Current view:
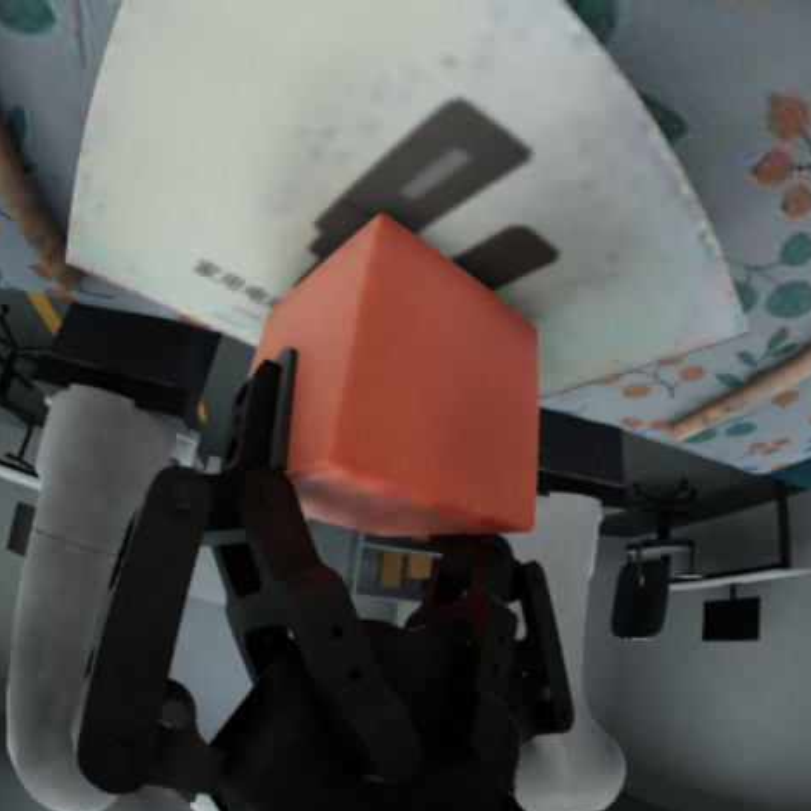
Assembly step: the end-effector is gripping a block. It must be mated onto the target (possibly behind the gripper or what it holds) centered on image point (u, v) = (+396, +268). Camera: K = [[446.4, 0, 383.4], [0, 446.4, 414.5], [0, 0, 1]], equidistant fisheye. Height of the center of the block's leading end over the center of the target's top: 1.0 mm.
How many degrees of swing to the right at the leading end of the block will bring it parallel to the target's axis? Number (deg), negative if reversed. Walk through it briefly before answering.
Leading end at (397, 316)
50 mm back along its center line: (375, 455)
If it were straight, that would be at (377, 455)
The difference has a component of 2.3 px to the left
At about 3.4 px/mm, that's 2.3 / 3.4 = 0.7 mm
Its rear end leans asin(0.7 / 50) = 1° that way, so its leading end points to the right
Answer: -1

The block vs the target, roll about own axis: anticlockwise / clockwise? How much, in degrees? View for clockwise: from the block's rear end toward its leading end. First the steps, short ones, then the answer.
Across its leading end, its midline runs from (313, 268) to (465, 357)
Matched to the target, that would run from (314, 267) to (464, 357)
So it's rolled about 0°
Answer: 0°

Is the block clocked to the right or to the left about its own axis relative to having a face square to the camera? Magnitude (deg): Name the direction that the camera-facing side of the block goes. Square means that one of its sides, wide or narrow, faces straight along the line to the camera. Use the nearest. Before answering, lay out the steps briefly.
Across its leading end, its midline runs from (313, 268) to (465, 357)
Square to the camera, that would run from (300, 302) to (494, 333)
So it's rolled about 35° to the right
Answer: Right, 35°

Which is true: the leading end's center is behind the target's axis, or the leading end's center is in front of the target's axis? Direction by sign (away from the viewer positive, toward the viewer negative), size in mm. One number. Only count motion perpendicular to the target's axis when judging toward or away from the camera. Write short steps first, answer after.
Leading end at (397, 316), target at (396, 268)
Gap along the axis ≈ 1.0 mm
Pushed straight on, it lands at (398, 313)
Its miss has a component of 44.5 px away from the viewer
Scale that way ≈ 1.91 px/mm
Offset = 44.5 / 1.91 = 23.3 mm
Answer: 23.3
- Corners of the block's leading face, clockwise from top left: (267, 311), (382, 208), (539, 327), (406, 381)
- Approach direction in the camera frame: [0.13, -0.91, 0.38]
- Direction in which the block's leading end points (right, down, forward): [0.15, -0.91, 0.38]
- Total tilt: 1°
